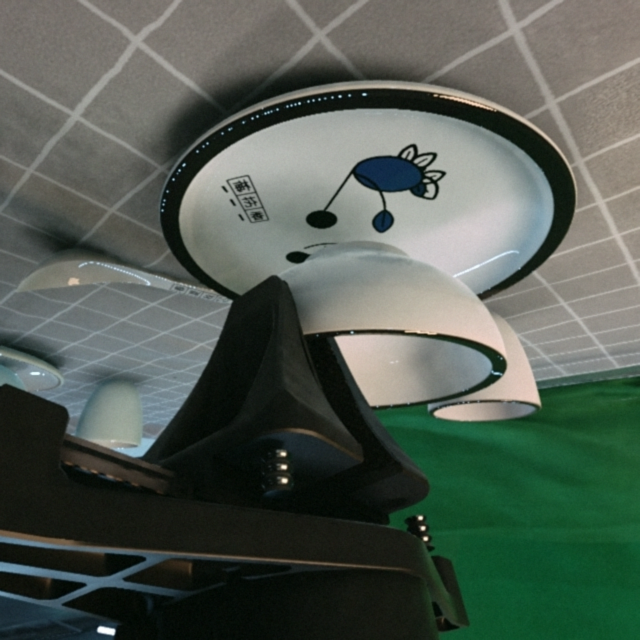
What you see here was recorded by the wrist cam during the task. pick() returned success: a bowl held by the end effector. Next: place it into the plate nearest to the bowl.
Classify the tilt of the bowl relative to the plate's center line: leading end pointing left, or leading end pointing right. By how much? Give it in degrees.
1.3° left
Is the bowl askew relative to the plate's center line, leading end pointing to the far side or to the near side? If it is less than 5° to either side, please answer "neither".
neither
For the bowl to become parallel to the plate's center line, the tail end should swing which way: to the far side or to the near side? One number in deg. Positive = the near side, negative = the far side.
-0.7
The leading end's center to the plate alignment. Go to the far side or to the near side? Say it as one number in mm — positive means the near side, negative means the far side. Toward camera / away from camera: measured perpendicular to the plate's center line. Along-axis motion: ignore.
-11.3
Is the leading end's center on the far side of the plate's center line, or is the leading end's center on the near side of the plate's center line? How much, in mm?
11.3 mm to the near side
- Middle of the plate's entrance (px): (358,253)
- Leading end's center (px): (356,270)
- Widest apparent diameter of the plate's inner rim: 388 px
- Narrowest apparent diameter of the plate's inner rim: 215 px
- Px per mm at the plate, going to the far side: 1.0
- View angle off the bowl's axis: 60.6°
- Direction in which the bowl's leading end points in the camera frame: [-0.01, -0.92, 0.40]
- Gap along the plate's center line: 15.7 mm
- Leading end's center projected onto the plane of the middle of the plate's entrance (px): (356,240)
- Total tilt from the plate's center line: 1.5°
